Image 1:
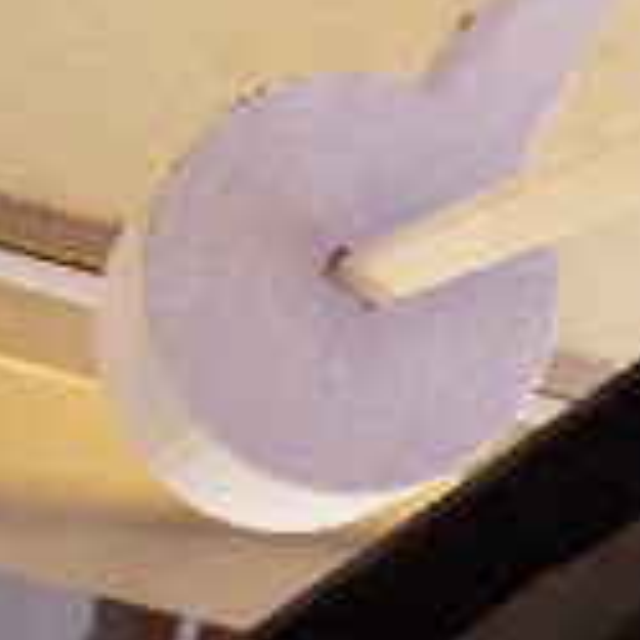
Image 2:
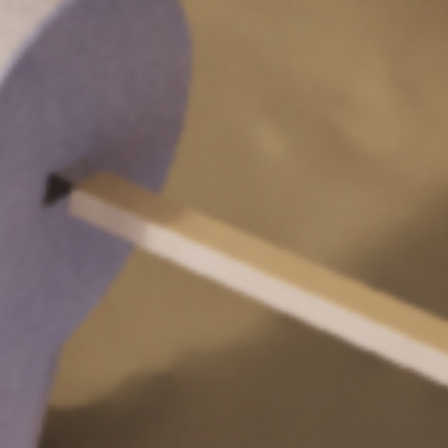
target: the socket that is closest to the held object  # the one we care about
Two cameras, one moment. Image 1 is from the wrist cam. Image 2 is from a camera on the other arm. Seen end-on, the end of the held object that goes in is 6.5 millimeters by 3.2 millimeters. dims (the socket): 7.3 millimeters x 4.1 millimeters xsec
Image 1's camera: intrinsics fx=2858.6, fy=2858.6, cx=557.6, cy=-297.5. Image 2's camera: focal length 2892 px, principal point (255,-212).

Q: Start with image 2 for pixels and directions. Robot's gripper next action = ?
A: Tilt the held object's rear end 3 deg down in the image and 4 deg farther from the camera, pivoting on its leading end. Move the held object 0.6 mm farther from the camera. Then guide it straight in.

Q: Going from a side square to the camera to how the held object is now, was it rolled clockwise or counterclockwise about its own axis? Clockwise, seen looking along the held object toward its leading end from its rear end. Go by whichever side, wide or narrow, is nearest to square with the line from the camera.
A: counterclockwise

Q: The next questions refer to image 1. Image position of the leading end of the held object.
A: (363,278)

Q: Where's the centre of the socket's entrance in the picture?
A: (355,277)

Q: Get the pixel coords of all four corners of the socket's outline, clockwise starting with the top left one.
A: (340,242), (392,283), (371,312), (319,272)

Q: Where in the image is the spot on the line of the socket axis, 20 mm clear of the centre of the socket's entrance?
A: (398,243)

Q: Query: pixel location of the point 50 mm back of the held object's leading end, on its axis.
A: (470,226)

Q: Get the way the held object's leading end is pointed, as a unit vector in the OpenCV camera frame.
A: [-0.26, 0.28, 0.92]

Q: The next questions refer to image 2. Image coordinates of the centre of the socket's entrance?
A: (65,181)

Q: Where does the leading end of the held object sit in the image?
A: (86,192)

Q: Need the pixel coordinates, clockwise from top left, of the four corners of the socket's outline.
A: (48,175), (88,153), (81,187), (41,209)

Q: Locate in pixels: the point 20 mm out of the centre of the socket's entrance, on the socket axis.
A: (222,261)

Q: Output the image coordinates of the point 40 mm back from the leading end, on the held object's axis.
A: (414,334)

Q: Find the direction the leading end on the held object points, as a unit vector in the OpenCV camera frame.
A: [-0.83, -0.28, 0.49]

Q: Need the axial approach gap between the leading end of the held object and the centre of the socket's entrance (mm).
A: 3.1 mm

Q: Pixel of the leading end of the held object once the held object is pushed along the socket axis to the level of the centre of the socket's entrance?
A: (63,179)

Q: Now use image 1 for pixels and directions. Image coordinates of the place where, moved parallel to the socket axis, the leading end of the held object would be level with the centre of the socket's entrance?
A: (357,283)
